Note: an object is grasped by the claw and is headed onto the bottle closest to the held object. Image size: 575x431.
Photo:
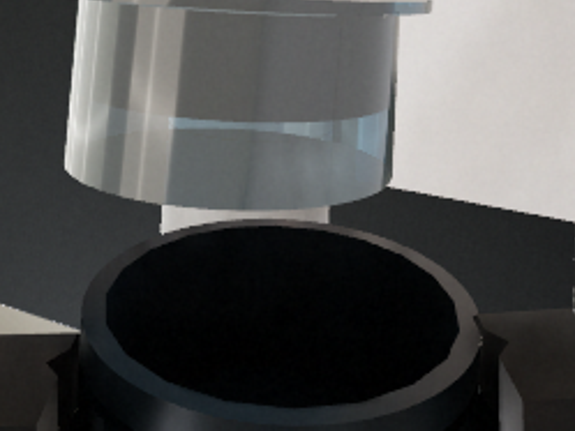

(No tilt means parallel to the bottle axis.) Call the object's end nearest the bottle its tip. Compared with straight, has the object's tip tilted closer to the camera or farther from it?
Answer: Closer to the camera.
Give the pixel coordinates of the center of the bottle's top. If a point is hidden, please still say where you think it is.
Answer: (230, 162)
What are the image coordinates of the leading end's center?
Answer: (282, 296)
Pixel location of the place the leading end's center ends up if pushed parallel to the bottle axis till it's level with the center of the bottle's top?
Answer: (291, 165)
